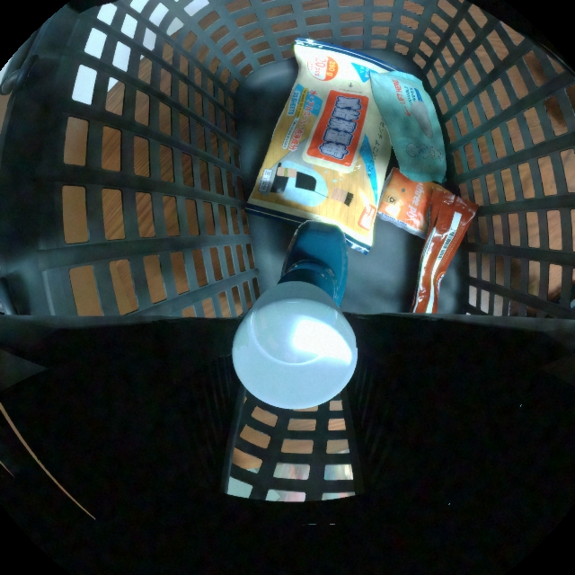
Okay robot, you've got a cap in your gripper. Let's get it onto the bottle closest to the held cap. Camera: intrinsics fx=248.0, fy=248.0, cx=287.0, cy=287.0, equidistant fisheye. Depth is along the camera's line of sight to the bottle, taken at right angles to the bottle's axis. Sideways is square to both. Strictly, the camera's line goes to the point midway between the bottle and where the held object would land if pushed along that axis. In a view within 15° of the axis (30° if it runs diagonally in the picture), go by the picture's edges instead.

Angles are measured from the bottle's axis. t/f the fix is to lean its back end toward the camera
false
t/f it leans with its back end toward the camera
true
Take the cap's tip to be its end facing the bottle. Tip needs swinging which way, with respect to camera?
Toward the camera.
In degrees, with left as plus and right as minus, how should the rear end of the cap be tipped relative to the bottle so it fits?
+8.1°
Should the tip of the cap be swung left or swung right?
It should be swung right.
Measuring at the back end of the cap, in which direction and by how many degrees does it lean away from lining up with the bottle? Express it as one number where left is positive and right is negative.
-8.1°
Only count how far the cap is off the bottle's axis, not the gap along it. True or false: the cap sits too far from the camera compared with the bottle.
True
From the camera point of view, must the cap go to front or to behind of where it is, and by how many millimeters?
To front, 5 mm
